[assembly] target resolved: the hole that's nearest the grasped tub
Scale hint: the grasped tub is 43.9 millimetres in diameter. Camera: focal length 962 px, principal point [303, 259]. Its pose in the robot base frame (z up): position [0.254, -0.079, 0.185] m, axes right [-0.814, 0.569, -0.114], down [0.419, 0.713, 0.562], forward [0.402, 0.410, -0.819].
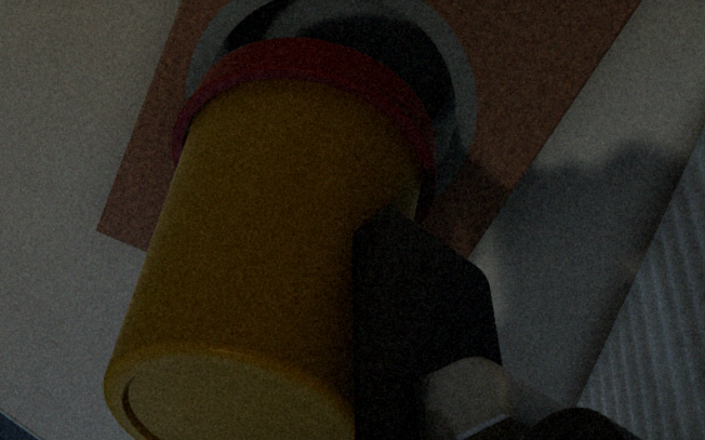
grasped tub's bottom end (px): [312, 135]
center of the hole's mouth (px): [329, 112]
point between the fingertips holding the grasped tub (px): [312, 315]
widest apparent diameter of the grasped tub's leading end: 248 px
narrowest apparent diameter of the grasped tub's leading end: 178 px
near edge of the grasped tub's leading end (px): [331, 38]
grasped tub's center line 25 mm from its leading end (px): [281, 246]
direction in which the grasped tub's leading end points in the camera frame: [0.19, -0.76, 0.62]
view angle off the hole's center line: 26 deg
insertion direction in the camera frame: [0.11, -0.56, 0.82]
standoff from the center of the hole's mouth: 10 mm
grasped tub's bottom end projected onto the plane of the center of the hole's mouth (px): [318, 108]
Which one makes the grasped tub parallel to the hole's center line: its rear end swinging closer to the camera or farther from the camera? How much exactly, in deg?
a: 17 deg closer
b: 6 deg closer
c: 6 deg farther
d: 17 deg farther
a
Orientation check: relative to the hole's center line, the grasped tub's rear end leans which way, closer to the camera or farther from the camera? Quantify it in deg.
17 deg farther
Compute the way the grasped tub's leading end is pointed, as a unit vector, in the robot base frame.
[-0.23, -0.18, -0.96]
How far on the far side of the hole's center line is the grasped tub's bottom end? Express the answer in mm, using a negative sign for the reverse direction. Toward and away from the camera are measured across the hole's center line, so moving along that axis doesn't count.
0
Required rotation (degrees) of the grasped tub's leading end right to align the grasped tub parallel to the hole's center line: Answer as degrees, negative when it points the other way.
-2
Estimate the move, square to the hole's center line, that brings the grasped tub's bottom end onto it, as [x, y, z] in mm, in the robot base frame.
[-1.2, 1.6, 0.0]
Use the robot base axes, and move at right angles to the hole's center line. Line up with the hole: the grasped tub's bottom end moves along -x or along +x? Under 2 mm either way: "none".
none
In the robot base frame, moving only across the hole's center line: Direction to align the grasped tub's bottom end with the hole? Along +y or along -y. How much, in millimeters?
2 mm +y
